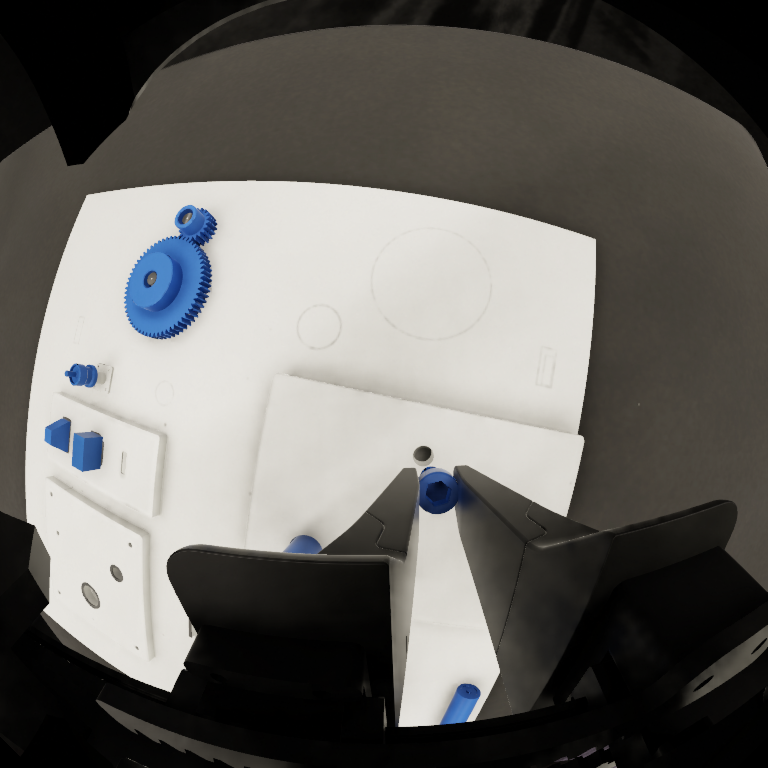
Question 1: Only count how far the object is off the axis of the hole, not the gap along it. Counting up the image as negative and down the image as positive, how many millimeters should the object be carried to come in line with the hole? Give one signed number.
-4.1 mm
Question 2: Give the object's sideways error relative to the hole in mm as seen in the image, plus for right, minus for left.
+1.6 mm
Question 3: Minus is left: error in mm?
1.6 mm
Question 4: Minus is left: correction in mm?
-1.6 mm
